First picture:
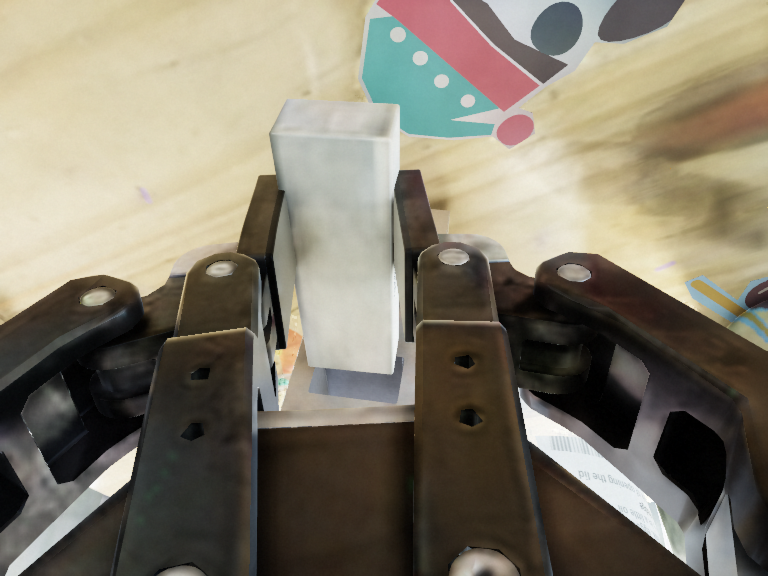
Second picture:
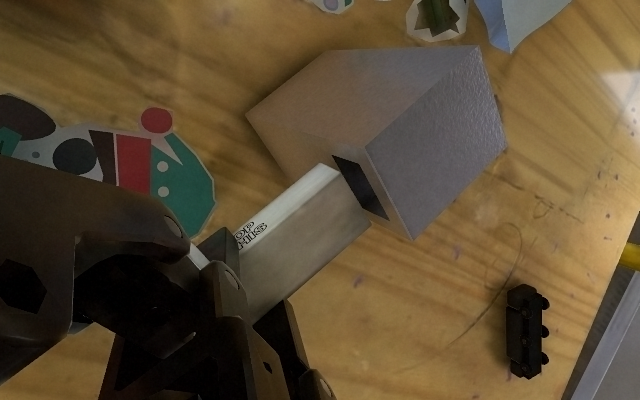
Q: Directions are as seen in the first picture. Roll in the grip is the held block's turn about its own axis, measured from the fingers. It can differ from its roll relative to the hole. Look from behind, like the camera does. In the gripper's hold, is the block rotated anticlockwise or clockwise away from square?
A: It's rotated clockwise by 11.1 degrees.
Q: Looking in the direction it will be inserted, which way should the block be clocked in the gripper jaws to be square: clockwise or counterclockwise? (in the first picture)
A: Counterclockwise
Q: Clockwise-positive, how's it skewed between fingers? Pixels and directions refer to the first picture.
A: +11.1°
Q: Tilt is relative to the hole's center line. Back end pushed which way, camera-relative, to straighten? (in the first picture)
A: Toward the camera.
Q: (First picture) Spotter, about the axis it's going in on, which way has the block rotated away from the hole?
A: Counterclockwise
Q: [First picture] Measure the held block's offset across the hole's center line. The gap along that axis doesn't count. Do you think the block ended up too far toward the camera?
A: No
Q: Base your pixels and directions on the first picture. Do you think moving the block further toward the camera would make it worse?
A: No
